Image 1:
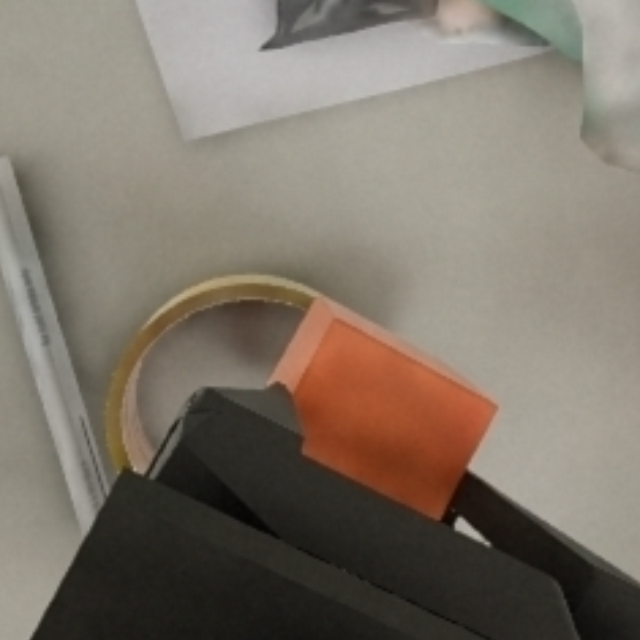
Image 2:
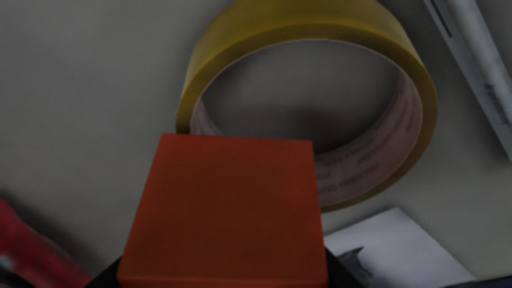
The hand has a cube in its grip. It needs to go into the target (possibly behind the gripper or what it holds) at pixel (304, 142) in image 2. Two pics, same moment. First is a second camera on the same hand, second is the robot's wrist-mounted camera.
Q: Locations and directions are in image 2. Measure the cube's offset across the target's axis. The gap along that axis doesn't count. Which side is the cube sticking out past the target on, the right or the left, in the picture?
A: left

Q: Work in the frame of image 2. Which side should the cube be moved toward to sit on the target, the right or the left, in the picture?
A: right

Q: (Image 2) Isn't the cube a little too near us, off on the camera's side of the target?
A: No

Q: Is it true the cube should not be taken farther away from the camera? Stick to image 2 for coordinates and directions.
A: Yes
